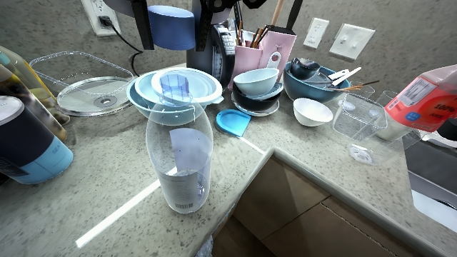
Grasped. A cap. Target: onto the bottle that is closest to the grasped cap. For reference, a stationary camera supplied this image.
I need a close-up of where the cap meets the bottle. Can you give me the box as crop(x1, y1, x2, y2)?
crop(120, 0, 240, 120)
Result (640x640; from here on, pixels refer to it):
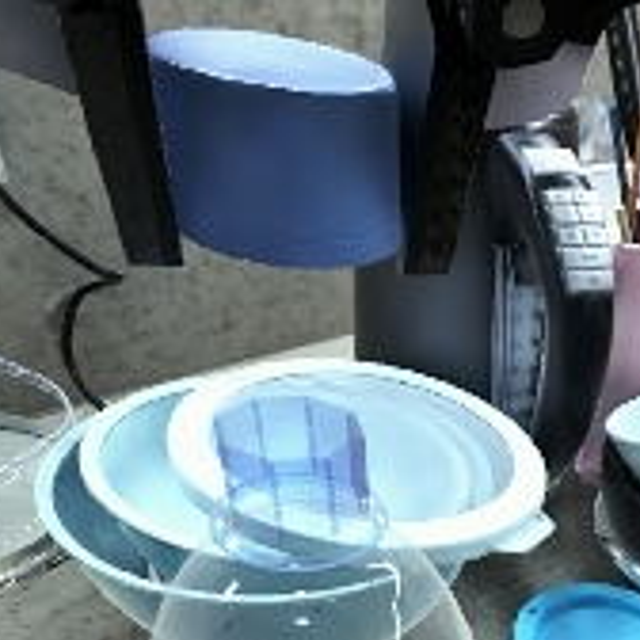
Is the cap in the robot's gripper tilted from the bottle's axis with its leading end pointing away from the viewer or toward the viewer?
Away
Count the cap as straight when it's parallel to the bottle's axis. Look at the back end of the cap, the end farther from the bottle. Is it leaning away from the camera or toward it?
Toward it
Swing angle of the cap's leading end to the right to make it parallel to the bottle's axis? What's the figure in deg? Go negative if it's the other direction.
1
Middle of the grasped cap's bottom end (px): [290, 226]
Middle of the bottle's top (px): [289, 428]
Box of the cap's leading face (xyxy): [170, 188, 401, 270]
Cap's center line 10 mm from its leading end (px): [283, 141]
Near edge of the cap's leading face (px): [296, 269]
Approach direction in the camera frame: [-0.14, 0.71, 0.69]
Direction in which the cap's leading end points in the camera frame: [-0.17, 0.68, 0.71]
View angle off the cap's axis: 72°
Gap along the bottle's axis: 31.2 mm
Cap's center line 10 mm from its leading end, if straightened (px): [281, 140]
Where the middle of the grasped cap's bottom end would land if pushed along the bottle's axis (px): [312, 436]
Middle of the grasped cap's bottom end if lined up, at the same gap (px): [262, 218]
